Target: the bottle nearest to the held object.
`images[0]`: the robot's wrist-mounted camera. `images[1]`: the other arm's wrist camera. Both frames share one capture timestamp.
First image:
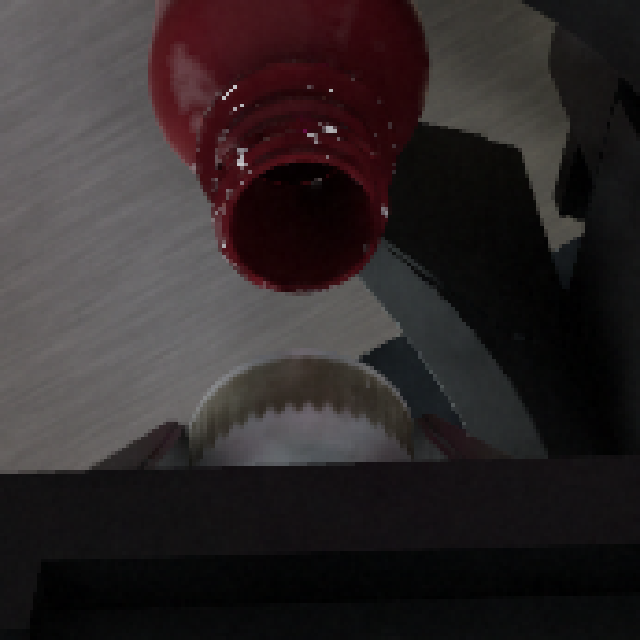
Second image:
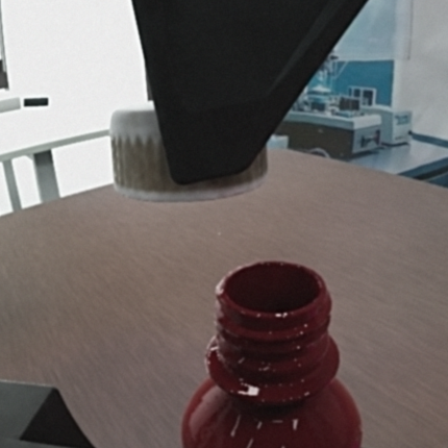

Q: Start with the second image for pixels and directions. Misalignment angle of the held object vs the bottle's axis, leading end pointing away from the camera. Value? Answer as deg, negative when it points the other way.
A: -1

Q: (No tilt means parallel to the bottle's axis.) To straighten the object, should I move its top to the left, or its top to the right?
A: Top to the left

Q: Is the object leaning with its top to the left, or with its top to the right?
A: Top to the right

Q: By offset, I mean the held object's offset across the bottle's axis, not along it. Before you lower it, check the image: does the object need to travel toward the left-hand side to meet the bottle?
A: No

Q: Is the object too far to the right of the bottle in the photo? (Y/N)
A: N

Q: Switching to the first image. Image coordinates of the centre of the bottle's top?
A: (302, 225)

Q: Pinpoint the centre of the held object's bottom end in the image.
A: (301, 447)

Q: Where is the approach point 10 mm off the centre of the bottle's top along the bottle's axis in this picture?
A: (306, 267)

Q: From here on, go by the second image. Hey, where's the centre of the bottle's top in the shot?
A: (273, 285)

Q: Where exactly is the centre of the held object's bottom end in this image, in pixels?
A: (190, 179)

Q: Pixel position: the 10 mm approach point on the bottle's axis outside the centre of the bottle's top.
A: (272, 244)

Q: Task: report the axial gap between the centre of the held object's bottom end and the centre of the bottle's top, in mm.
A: 25.4

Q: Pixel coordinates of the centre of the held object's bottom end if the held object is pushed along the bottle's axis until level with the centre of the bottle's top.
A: (201, 289)

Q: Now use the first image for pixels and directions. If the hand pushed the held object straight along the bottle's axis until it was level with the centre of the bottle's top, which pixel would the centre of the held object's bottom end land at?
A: (293, 317)

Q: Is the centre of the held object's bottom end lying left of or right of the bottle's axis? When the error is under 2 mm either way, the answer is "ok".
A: left

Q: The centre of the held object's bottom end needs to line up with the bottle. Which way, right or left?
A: right
